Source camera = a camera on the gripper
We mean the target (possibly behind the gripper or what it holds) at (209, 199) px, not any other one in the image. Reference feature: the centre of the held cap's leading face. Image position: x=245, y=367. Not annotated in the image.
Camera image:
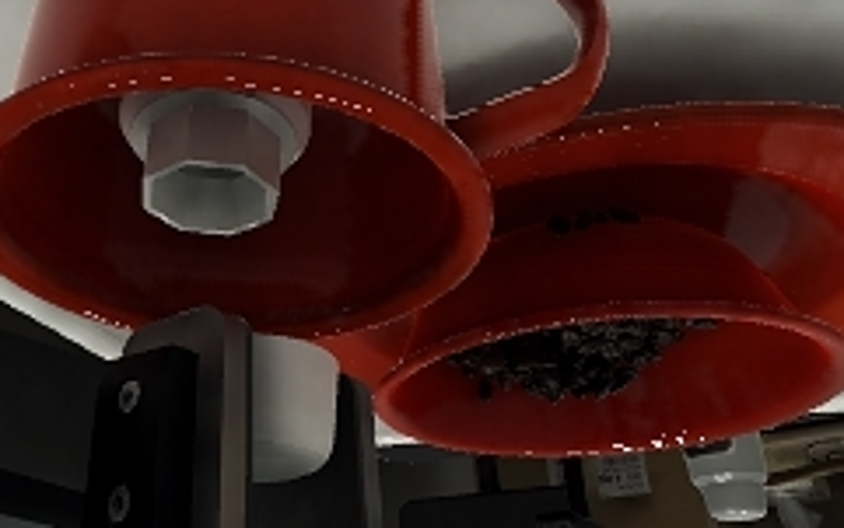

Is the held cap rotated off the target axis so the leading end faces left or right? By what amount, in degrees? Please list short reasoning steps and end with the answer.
Leading end at x=245, y=367
10 mm back along its center line: x=244, y=425
If it were straight, that would be at x=243, y=424
The difference has a component of 1.2 px right
At about 5.98 px/mm, that's 1.2 / 5.98 = 0.2 mm
Its tail end leans asin(0.2 / 10) = 1° that way, so its leading end points left
Answer: Left, 1 degree
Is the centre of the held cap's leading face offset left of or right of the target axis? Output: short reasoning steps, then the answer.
Leading end at x=245, y=367, target at x=209, y=199
Gap along the axis ≈ 29.9 mm
Pushed straight on, it lands at x=252, y=220
Its miss has a component of 44.3 px right
Scale that way ≈ 5.3 px/mm
Offset = 44.3 / 5.3 = 8.4 mm
Answer: Right
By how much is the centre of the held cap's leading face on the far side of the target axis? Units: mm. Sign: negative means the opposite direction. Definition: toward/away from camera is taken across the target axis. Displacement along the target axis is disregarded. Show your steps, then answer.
Leading end at x=245, y=367, target at x=209, y=199
Gap along the axis ≈ 29.9 mm
Pushed straight on, it lands at x=252, y=220
Its miss has a component of 17.5 px farther from the camera
Scale that way ≈ 2.75 px/mm
Offset = 17.5 / 2.75 = 6.4 mm
Answer: 6.4
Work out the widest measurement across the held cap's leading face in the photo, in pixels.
186 px
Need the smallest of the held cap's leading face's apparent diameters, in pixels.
62 px
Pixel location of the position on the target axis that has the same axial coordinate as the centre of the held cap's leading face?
x=197, y=352
